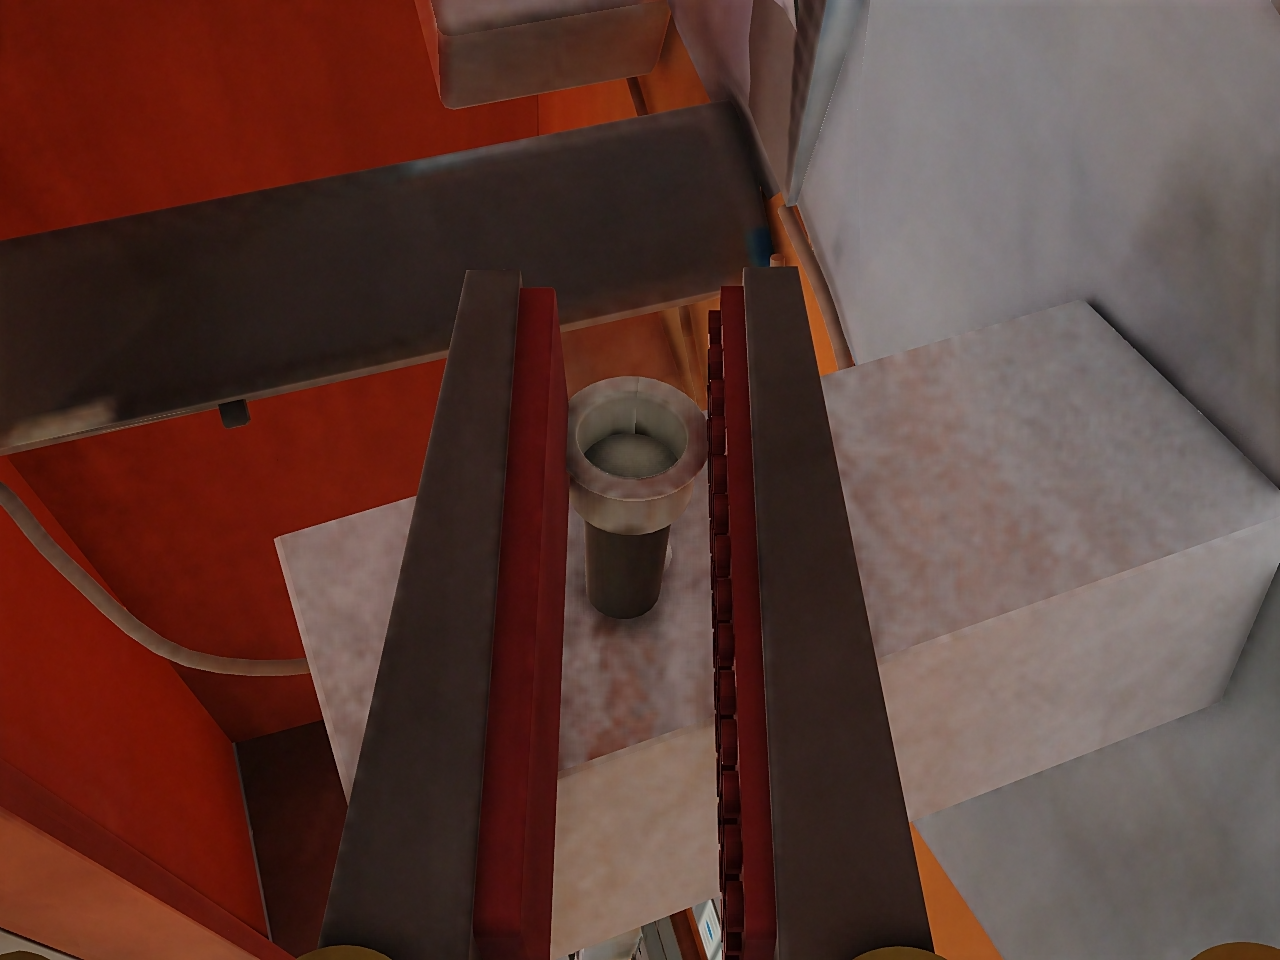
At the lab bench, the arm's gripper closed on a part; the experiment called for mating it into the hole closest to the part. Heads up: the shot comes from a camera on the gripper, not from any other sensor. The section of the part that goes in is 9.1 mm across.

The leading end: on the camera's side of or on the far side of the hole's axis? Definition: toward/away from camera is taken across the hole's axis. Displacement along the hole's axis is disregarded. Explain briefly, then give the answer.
Leading end at (622, 590), hole at (627, 554)
Gap along the axis ≈ 1.6 mm
Pushed straight in, it lands at (623, 600)
Its miss has a component of 45.4 px towards the camera
Scale that way ≈ 6.67 px/mm
Offset = 45.4 / 6.67 = 6.8 mm
=> camera's side

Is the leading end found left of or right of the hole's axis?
left

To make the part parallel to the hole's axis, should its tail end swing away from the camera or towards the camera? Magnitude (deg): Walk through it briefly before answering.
Leading end at (622, 590)
20 mm back along its center line: (629, 480)
If it were straight, that would be at (614, 461)
The difference has a component of 17.9 px towards the camera
At about 7.02 px/mm, that's 17.9 / 7.02 = 2.5 mm
Its tail end leans asin(2.5 / 20) = 7° that way, so its leading end points away from the camera
=> away, 7°

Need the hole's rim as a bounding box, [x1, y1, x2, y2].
[583, 522, 671, 587]

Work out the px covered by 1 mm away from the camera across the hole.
6.5

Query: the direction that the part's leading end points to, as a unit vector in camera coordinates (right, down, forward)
[-0.04, 0.61, 0.79]

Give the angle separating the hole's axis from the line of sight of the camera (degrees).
42°

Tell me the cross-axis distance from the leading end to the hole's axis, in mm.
6.9 mm
